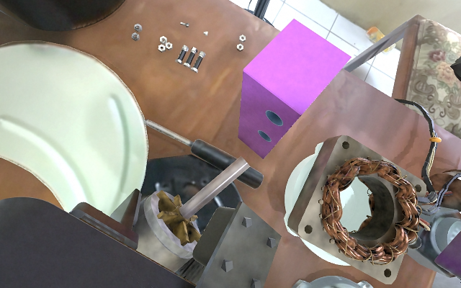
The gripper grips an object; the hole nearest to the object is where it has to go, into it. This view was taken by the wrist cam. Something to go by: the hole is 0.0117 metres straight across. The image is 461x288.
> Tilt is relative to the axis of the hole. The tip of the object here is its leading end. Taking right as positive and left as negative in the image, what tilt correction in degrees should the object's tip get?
-7.9°
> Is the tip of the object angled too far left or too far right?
Too far right
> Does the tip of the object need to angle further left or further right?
Further left
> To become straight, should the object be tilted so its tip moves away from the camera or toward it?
It should be tilted so its tip moves away from the camera.
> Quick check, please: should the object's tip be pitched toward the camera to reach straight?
No
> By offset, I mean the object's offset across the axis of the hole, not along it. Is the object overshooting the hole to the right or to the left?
right
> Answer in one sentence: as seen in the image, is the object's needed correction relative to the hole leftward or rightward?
Its needed correction is leftward.
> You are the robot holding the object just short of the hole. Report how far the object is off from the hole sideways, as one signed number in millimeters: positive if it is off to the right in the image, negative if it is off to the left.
+2 mm
